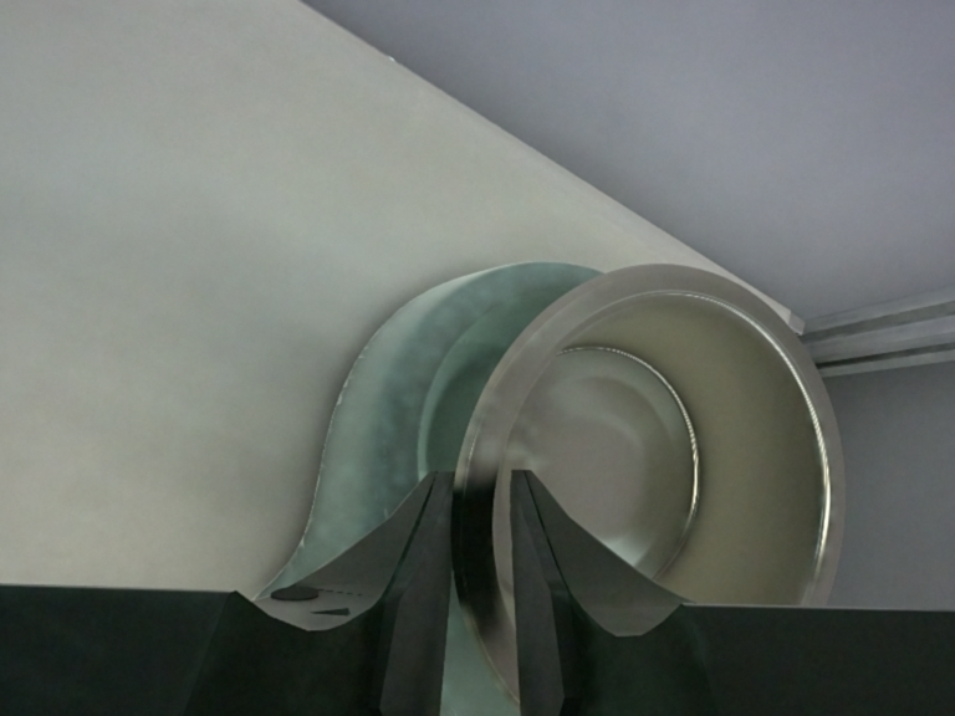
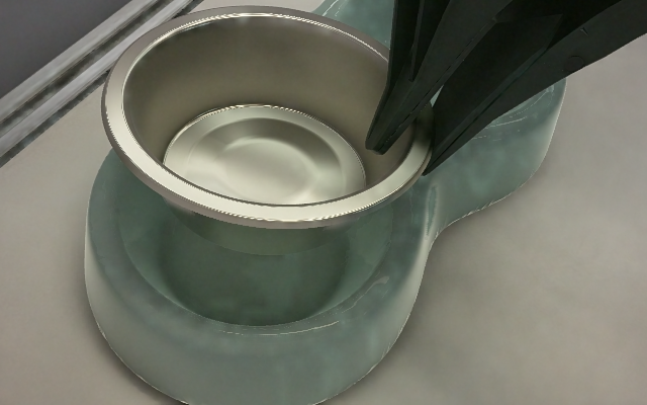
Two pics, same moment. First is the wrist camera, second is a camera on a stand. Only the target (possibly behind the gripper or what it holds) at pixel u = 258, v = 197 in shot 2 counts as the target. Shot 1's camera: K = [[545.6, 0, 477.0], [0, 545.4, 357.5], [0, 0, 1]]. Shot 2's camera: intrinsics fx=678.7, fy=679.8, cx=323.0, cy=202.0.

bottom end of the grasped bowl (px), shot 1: (592, 478)
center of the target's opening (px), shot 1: (582, 453)
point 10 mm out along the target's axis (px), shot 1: (598, 453)
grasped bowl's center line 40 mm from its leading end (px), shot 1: (674, 503)
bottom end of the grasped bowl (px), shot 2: (265, 173)
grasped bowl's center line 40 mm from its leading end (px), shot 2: (273, 103)
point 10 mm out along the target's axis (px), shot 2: (259, 184)
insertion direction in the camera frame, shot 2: [-0.12, 0.57, 0.81]
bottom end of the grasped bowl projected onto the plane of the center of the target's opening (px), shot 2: (265, 183)
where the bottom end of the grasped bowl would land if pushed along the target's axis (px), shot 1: (579, 478)
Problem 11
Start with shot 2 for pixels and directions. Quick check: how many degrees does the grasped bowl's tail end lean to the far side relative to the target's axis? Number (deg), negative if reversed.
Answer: 7
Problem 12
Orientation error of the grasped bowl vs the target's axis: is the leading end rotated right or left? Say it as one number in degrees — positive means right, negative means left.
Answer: -1
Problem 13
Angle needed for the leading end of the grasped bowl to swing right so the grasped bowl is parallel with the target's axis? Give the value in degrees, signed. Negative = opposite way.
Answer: 1
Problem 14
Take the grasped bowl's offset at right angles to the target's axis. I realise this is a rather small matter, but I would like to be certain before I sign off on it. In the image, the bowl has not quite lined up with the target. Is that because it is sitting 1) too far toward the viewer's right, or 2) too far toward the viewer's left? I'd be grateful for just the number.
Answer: 1
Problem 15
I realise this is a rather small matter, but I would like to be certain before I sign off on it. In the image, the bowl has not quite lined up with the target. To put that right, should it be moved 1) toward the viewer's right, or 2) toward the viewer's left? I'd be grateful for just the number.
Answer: 2
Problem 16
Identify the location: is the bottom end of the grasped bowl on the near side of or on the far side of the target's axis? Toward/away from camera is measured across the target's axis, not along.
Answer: far side
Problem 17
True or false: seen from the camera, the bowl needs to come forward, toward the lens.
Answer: True
